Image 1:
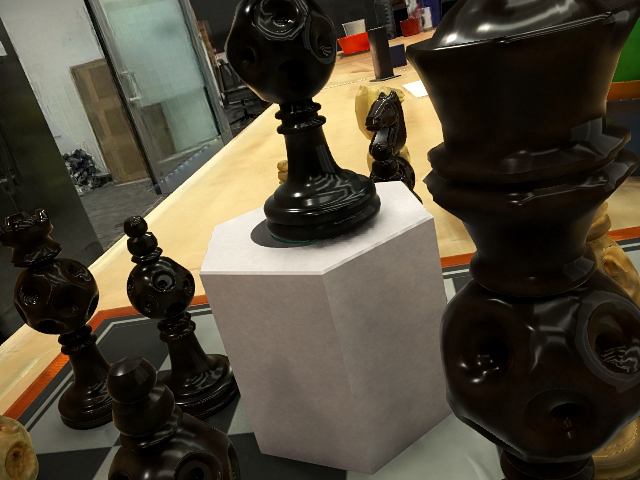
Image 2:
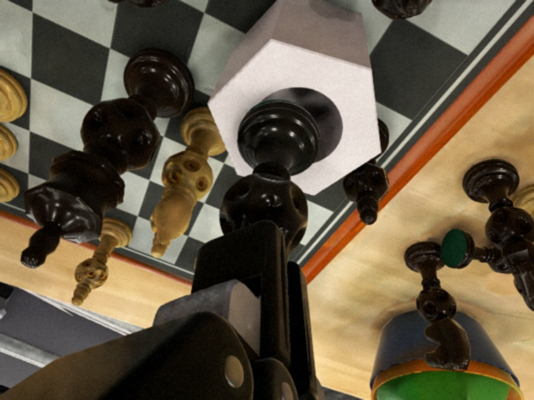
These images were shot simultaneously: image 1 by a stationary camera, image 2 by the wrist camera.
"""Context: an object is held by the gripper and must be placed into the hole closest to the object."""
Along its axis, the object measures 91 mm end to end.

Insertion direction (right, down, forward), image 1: [0.22, 0.90, 0.36]
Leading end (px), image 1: [324, 219]
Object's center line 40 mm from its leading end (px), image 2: [266, 204]
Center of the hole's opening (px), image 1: [311, 221]
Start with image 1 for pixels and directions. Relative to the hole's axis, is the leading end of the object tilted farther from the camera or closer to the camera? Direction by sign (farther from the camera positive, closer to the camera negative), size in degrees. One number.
0
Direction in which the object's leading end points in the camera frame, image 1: [0.23, 0.90, 0.36]
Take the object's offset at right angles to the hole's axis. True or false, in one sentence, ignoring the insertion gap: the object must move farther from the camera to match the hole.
True, it must move farther from the camera.
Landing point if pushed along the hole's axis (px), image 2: [279, 133]
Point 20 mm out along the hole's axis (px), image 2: [291, 159]
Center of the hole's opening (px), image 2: [295, 129]
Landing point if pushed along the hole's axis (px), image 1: [326, 224]
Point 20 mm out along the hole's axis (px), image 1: [294, 153]
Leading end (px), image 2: [278, 135]
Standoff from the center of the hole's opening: 1.5 mm
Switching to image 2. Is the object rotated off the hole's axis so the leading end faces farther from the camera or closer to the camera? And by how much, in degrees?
0°
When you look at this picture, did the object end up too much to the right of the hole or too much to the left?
left
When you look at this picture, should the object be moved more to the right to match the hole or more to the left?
right
